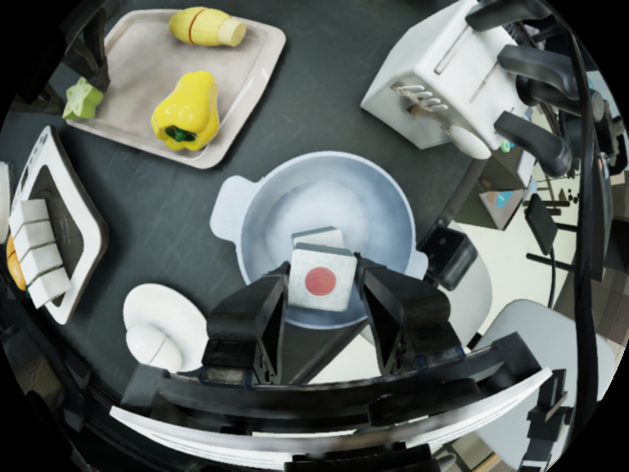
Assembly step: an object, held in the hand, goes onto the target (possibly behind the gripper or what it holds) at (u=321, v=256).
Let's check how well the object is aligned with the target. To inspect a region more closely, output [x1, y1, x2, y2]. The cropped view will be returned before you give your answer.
[240, 190, 380, 330]
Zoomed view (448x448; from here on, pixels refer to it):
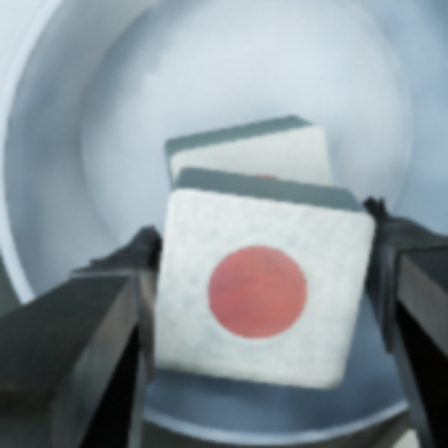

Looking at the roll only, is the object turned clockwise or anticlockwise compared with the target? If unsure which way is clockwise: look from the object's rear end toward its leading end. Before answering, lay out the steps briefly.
Across its leading end, its midline runs from [167, 246] to [341, 269]
Matched to the target, that would run from [168, 272] to [341, 243]
So it's rolled about 18° clockwise
So: Clockwise

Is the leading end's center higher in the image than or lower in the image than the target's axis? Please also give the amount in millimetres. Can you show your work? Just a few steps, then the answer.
Leading end at [255, 258], target at [260, 213]
Gap along the axis ≈ 16.9 mm
Pushed straight on, it lands at [240, 236]
Its miss has a component of 22.2 px toward the bottom of the picture
Scale that way ≈ 4.12 px/mm
Offset = 22.2 / 4.12 = 5.4 mm
So: 5.4 mm lower

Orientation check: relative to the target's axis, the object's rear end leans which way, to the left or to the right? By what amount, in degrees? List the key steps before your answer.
Leading end at [255, 258]
20 mm back along its center line: [259, 291]
If it were straight, that would be at [276, 290]
The difference has a component of 16.4 px to the left
At about 5.27 px/mm, that's 16.4 / 5.27 = 3.1 mm
Its rear end leans asin(3.1 / 20) = 9° that way, so its leading end points to the right
So: 9° left

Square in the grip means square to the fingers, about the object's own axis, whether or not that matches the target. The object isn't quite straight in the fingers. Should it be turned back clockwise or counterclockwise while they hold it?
It should be turned back counterclockwise, 12 degrees.
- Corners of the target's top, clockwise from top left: [168, 154], [324, 123], [344, 267], [196, 301]
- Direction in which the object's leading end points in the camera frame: [-0.02, -0.16, 0.99]
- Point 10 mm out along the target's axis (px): [269, 224]
